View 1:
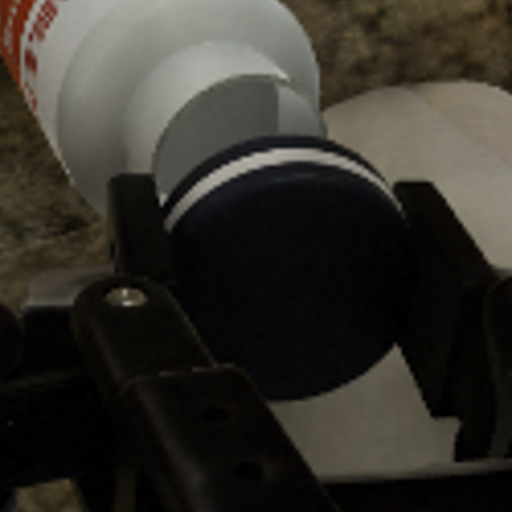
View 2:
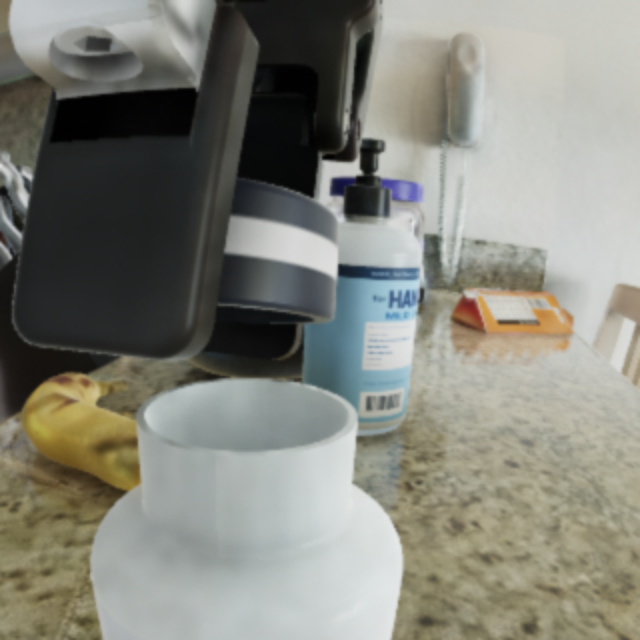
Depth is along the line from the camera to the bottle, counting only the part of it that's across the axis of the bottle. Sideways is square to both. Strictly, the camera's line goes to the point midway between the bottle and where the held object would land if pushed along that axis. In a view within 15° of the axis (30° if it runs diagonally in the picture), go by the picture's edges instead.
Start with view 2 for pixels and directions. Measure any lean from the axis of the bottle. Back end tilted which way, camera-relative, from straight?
Away from the camera.
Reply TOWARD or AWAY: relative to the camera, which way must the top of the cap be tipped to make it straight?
TOWARD
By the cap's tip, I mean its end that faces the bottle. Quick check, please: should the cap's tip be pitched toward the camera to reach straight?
No
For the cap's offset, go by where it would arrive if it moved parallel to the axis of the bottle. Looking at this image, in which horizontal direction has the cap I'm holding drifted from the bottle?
To the left.
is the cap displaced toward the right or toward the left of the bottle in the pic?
toward the left
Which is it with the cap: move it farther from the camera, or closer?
Move it closer to the camera, 1.8 mm.
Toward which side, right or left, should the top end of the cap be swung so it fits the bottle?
left
